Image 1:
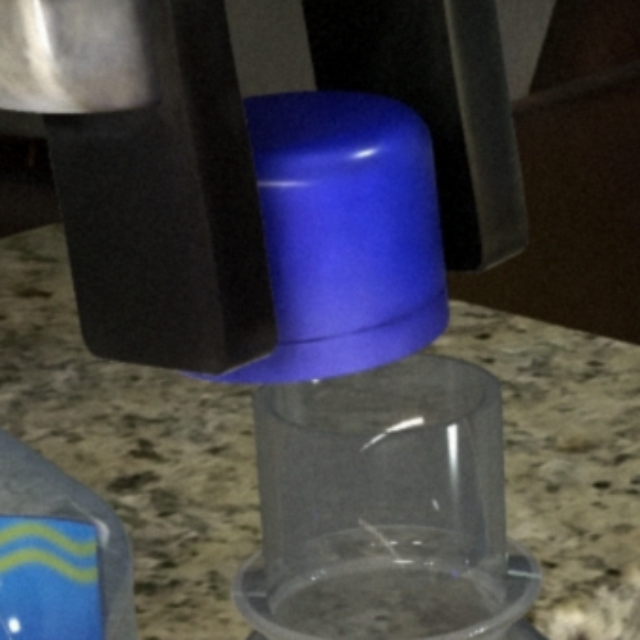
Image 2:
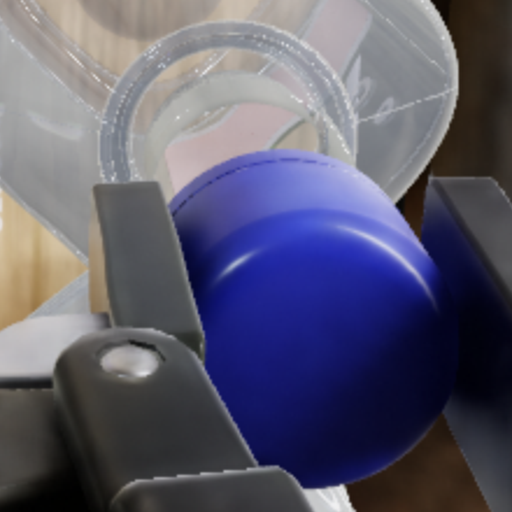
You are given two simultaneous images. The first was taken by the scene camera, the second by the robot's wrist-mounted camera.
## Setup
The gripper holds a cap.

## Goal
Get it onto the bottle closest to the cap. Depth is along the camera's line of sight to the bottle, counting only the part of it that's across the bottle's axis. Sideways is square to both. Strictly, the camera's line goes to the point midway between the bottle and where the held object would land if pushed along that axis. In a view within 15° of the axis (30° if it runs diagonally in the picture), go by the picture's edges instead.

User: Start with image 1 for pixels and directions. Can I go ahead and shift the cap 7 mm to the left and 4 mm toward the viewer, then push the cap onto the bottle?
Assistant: Not yet. That move goes the wrong way. Swing the cap's rear end 3° to the right, pivoting on its leading end. Shift the cap 7 mm to the right and 4 mm toward the viewer. Then guide it straight on.
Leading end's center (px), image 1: (300, 332)
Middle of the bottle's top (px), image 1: (377, 392)
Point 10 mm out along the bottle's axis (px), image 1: (372, 298)
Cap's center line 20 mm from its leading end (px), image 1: (279, 141)
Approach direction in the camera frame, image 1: [0.05, 0.94, 0.33]
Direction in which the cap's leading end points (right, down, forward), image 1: [0.09, 0.94, 0.33]
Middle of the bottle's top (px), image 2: (247, 195)
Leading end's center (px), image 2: (276, 279)
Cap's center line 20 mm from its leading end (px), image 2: (311, 356)
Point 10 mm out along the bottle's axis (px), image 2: (259, 223)
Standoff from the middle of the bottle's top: 6 mm
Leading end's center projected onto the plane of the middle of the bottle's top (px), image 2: (269, 262)
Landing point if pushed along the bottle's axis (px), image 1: (303, 383)
